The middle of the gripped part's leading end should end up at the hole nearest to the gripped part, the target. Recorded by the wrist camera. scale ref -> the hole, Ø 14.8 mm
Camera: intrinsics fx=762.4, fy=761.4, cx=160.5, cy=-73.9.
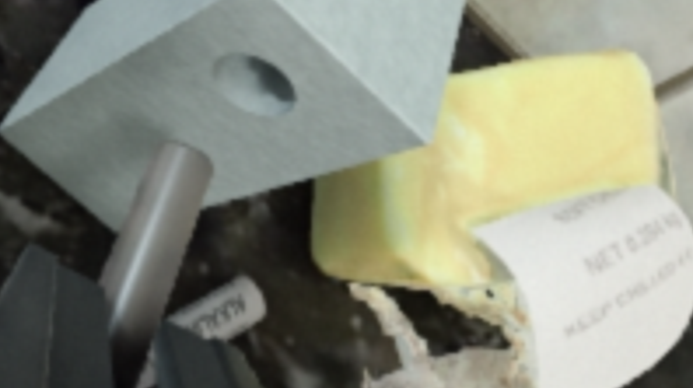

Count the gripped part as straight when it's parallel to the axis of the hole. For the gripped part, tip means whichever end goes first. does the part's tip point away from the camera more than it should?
no
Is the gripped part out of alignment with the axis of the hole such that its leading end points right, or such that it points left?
left
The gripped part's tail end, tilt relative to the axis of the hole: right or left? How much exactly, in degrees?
right, 5.3°
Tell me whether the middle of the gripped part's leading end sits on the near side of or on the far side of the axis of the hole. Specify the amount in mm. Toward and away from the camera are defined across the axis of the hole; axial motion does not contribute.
far side, 7.0 mm
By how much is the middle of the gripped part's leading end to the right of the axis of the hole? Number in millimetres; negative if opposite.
-5.0
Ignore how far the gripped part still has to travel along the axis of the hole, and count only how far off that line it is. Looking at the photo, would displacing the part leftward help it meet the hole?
No
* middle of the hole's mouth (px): [253, 85]
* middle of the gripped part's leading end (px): [186, 153]
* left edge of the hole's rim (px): [213, 64]
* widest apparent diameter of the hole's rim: 91 px
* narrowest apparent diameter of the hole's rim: 53 px
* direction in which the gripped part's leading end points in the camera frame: [0.37, -0.73, 0.58]
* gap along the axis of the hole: 13.1 mm
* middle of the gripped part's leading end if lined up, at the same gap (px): [224, 147]
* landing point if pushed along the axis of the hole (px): [216, 93]
